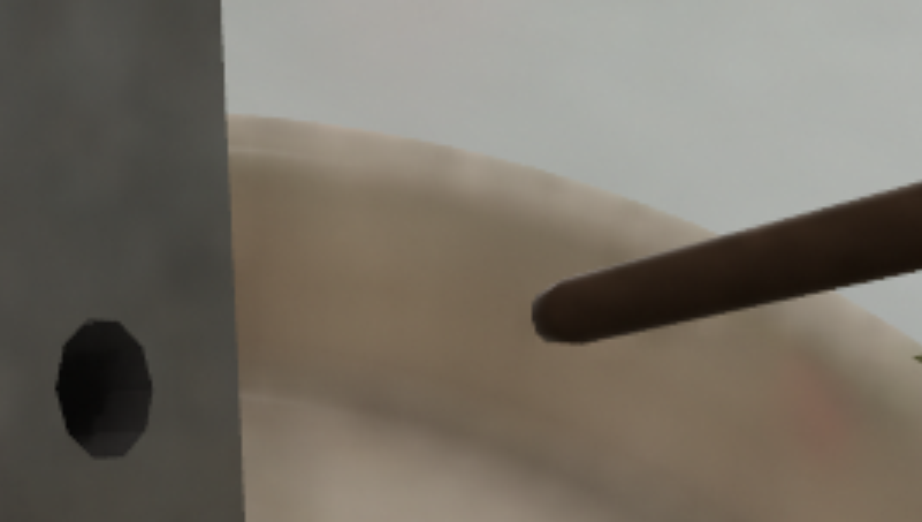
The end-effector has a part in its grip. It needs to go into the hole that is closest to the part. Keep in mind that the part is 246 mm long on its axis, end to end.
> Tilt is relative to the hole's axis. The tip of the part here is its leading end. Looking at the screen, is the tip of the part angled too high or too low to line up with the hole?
Too low
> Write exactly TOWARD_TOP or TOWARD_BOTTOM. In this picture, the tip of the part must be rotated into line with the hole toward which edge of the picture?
TOWARD_TOP
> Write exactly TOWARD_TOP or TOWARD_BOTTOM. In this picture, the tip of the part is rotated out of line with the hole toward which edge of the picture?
TOWARD_BOTTOM
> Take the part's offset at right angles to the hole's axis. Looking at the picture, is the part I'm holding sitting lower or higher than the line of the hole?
higher
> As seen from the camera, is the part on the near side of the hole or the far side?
far
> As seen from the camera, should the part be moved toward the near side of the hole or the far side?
near
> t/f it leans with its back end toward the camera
true
